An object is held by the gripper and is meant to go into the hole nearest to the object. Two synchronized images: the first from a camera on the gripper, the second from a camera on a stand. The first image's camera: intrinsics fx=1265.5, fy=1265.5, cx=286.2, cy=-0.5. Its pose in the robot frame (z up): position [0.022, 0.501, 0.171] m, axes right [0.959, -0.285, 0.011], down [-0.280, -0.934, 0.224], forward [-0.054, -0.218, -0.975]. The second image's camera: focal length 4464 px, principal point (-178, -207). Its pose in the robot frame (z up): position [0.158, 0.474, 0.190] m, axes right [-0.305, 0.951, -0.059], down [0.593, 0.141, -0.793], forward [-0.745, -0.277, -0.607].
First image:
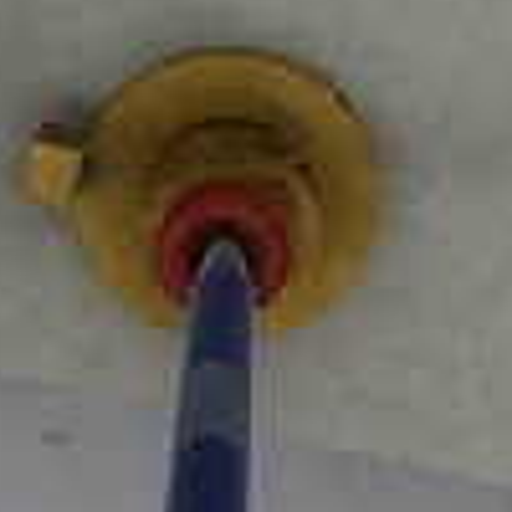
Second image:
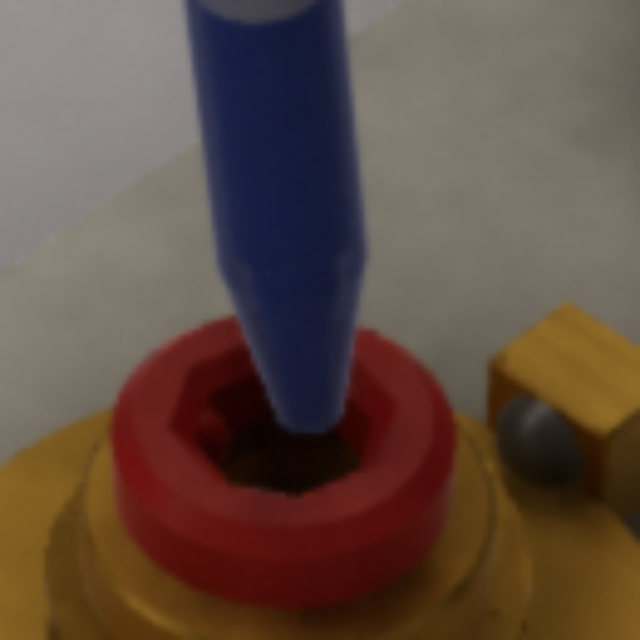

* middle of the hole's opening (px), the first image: (221, 259)
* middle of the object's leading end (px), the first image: (225, 250)
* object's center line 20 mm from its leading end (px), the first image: (218, 342)
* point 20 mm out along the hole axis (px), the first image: (214, 335)
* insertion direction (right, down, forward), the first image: [-0.01, -0.22, 0.97]
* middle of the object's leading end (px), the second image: (310, 413)
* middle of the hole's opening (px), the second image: (282, 415)
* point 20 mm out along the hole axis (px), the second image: (284, 128)
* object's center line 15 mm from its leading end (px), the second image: (284, 189)
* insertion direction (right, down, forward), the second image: [0.06, 0.79, 0.61]
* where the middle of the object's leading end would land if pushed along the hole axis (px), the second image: (310, 436)
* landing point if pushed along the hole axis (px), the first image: (226, 245)
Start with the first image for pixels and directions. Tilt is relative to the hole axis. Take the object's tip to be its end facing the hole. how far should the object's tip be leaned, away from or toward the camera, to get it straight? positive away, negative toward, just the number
+6°
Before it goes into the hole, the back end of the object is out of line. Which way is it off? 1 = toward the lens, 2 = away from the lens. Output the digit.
2
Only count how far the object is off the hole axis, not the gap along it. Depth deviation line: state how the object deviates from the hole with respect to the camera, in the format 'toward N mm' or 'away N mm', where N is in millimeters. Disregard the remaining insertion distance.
toward 2.0 mm
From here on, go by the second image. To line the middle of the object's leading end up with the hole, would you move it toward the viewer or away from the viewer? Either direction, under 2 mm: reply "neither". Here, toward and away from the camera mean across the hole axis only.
neither
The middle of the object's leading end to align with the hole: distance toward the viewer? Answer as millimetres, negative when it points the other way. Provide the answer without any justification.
-1.5
